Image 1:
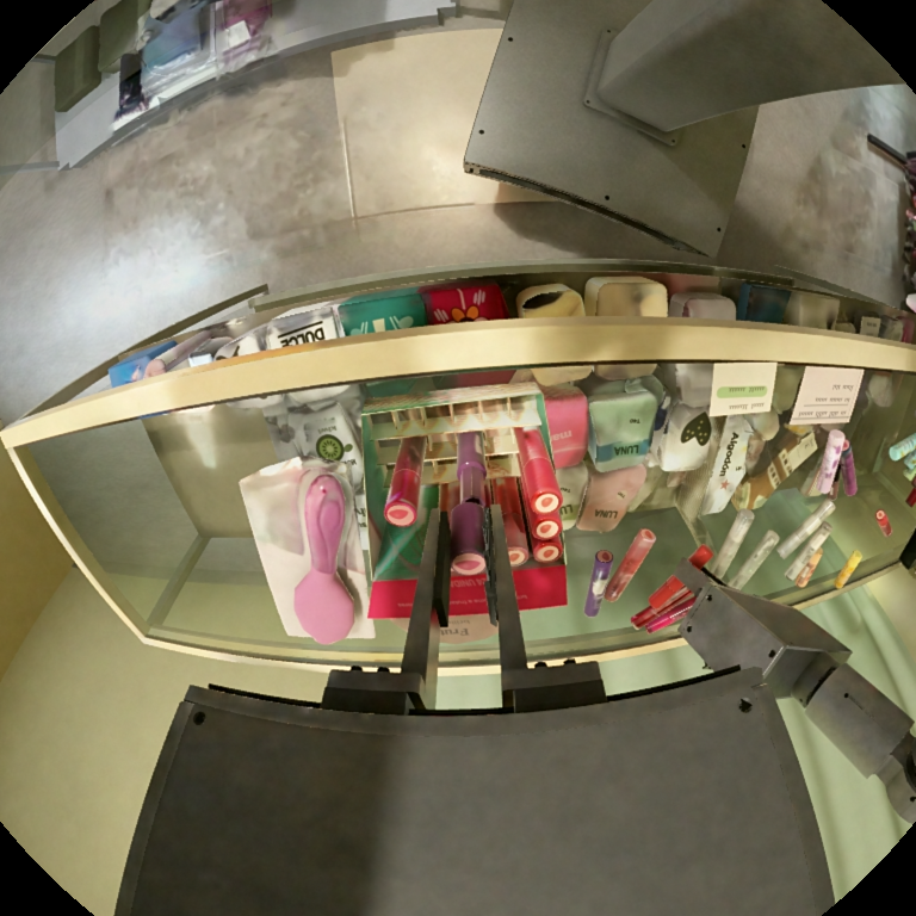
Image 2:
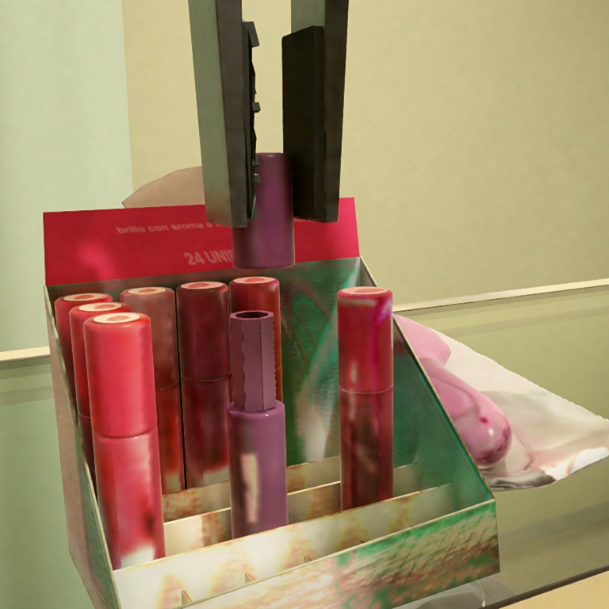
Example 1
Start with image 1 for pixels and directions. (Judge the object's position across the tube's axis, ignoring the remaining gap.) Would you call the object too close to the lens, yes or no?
Yes
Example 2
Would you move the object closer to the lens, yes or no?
No
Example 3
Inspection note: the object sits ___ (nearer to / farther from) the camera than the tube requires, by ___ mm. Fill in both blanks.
Nearer to, 6 mm
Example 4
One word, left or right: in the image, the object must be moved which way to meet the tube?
right
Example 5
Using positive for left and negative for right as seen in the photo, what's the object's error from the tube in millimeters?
+2 mm
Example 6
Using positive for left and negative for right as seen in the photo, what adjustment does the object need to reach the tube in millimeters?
-2 mm
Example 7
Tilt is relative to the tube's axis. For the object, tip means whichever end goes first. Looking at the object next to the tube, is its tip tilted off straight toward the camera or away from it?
Its tip is tilted off toward the camera.
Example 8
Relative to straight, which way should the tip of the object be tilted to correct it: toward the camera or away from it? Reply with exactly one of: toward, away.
away
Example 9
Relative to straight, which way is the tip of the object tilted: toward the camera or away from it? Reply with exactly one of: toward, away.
toward
